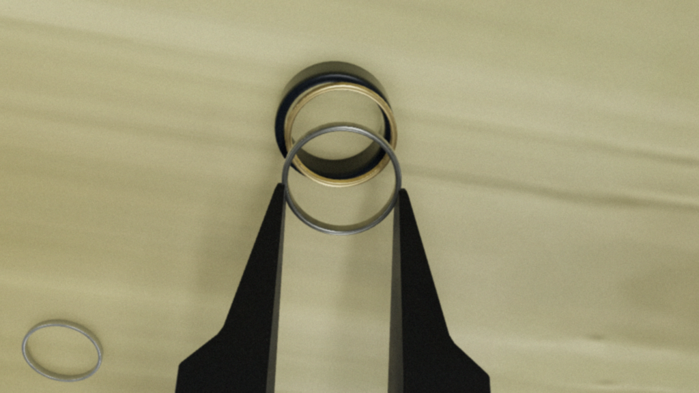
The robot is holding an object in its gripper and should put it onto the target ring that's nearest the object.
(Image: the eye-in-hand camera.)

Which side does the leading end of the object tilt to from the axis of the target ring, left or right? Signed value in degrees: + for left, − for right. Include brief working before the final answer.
Leading end at [341, 177]
10 mm back along its center line: [341, 201]
If it were straight, that would be at [343, 205]
The difference has a component of 1.2 px left
At about 6.11 px/mm, that's 1.2 / 6.11 = 0.2 mm
Its back end leans asin(0.2 / 10) = 1° that way, so its leading end points right
Answer: -1

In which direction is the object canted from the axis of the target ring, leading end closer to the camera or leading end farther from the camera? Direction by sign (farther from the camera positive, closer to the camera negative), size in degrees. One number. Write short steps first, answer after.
If it were straight, the object would be seen about 28° from end-on
It's seen about 23° from end-on
Its back end leans 28 - 23 = 5° closer to the camera, so its leading end points farther from the camera
Answer: +5

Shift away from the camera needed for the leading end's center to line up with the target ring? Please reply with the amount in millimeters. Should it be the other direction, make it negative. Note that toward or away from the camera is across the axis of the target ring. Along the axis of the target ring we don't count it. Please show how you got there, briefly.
Leading end at [341, 177], target ring at [341, 138]
Gap along the axis ≈ 10.5 mm
Pushed straight on, it lands at [340, 151]
Its miss has a component of 13.3 px farther from the camera
Scale that way ≈ 4.78 px/mm
Offset = 13.3 / 4.78 = 2.8 mm
Answer: -2.8

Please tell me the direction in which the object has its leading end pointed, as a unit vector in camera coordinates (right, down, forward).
[-0.01, -0.42, 0.91]
